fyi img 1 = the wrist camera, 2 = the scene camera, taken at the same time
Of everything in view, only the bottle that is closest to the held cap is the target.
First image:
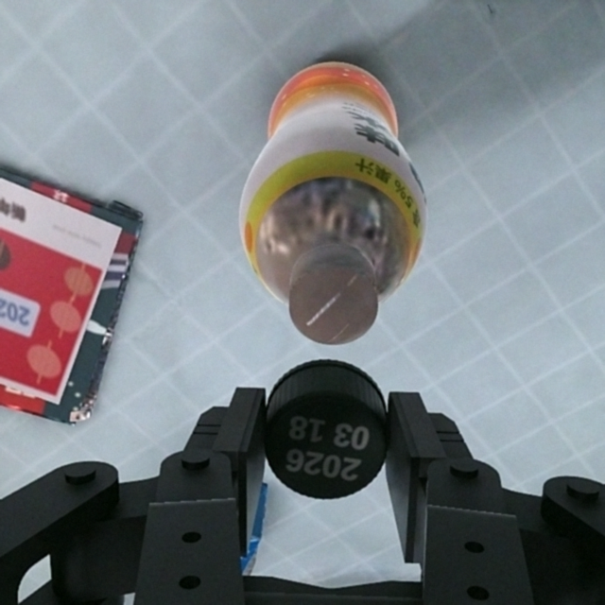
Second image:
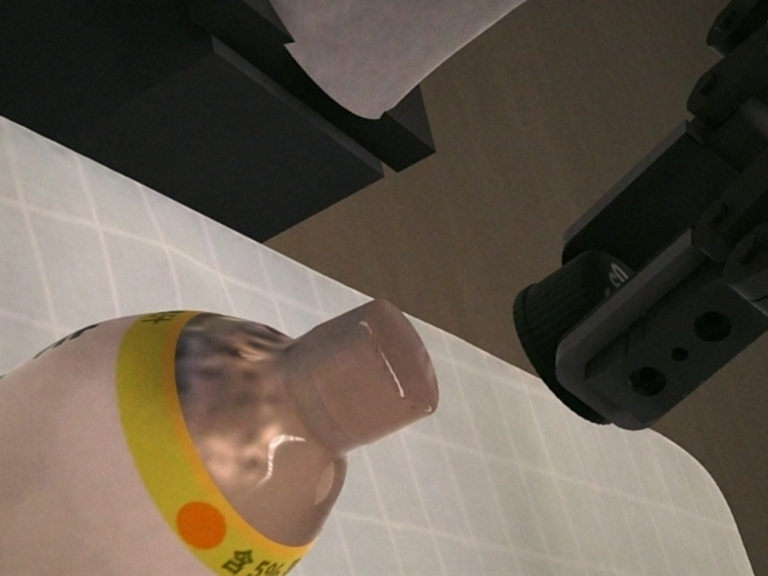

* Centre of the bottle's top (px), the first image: [333, 307]
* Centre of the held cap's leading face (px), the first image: [326, 413]
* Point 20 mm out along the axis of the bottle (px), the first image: [334, 347]
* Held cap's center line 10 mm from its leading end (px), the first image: [326, 434]
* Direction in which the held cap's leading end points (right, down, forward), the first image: [0.04, -0.32, 0.95]
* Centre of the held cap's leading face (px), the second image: [566, 357]
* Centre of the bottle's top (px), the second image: [403, 356]
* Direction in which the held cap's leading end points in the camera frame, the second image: [-0.70, 0.55, 0.46]
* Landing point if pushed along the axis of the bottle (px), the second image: [445, 415]
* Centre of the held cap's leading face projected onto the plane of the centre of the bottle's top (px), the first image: [326, 352]
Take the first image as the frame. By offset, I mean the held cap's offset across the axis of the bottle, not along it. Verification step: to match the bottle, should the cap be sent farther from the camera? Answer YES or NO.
NO
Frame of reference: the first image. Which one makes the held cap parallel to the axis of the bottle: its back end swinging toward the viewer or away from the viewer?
Away
